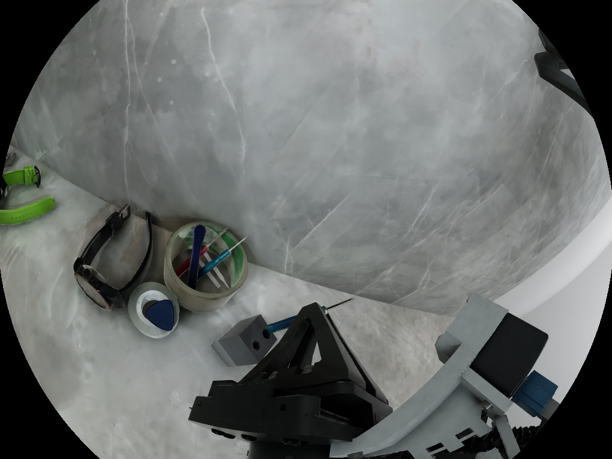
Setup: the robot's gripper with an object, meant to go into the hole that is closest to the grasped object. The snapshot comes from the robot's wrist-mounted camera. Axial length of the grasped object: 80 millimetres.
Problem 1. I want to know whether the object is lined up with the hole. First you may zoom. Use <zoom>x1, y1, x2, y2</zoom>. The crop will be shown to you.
<zoom>210, 270, 310, 370</zoom>
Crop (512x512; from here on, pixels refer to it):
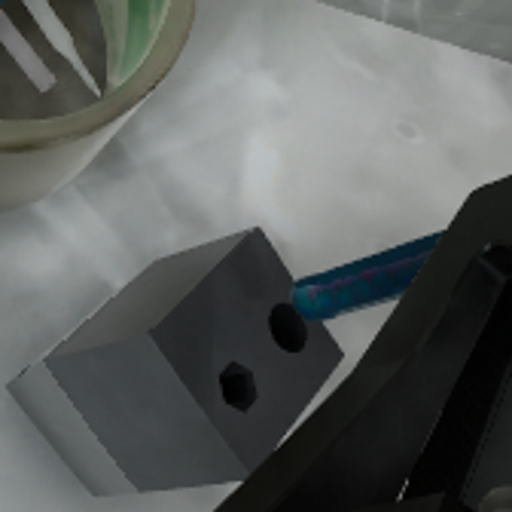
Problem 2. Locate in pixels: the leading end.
x=299, y=302
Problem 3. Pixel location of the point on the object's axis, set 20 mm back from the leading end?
x=396, y=272
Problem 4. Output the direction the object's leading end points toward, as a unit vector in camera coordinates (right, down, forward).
[-0.84, 0.46, 0.30]
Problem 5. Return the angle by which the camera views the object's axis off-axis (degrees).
53 degrees
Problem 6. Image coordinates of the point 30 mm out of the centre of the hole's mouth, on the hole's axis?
x=426, y=288
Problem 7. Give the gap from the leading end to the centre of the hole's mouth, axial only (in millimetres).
7.3 mm
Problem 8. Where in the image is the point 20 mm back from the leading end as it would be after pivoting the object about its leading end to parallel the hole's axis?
x=392, y=274
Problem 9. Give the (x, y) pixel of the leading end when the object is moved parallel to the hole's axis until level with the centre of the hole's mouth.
x=268, y=311
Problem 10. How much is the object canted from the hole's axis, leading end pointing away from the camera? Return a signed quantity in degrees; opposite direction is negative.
-4
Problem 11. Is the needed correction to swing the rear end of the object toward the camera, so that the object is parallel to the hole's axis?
yes
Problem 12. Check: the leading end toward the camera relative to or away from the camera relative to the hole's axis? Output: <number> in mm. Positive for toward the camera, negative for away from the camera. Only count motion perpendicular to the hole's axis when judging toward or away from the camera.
+3.6
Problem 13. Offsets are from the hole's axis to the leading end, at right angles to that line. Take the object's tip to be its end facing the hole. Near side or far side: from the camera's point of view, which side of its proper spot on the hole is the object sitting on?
Near side
